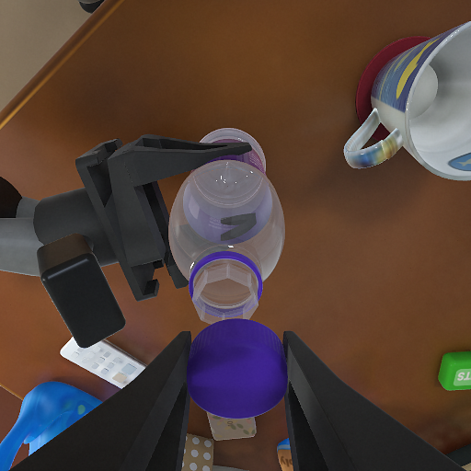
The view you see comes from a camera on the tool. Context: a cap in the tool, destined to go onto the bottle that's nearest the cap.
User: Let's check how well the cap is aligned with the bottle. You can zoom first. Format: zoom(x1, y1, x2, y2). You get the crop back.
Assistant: zoom(120, 250, 330, 460)
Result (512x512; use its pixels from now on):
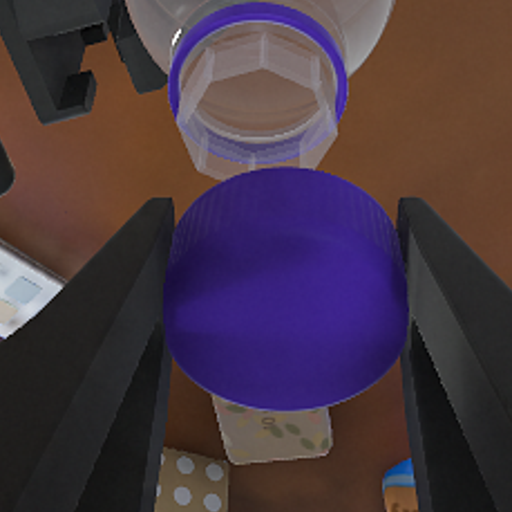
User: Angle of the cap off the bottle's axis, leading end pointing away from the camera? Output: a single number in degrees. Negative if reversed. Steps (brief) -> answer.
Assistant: If it were straight, the cap would be seen about 45° from end-on
It's seen about 44° from end-on
Its tail end leans 45 - 44 = 1° towards the camera, so its leading end points away from the camera
Final answer: 1
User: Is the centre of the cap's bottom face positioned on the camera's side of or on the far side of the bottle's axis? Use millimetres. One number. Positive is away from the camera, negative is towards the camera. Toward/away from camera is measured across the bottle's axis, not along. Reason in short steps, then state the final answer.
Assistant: Leading end at (285, 258), bottle at (257, 129)
Gap along the axis ≈ 23.5 mm
Pushed straight on, it lands at (283, 144)
Its miss has a component of 14.8 px away from the camera
Scale that way ≈ 5.36 px/mm
Offset = 14.8 / 5.36 = 2.8 mm
Final answer: 2.8
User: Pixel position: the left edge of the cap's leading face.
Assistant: (170, 257)
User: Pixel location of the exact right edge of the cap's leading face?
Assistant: (400, 259)
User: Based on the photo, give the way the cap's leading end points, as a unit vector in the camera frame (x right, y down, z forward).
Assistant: [0.00, -0.42, 0.91]
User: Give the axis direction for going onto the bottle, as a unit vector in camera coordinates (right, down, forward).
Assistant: [-0.01, -0.44, 0.90]
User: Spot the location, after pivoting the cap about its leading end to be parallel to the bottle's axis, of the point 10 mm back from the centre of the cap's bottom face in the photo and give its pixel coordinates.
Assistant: (286, 321)
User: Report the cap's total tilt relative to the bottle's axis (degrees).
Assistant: 1
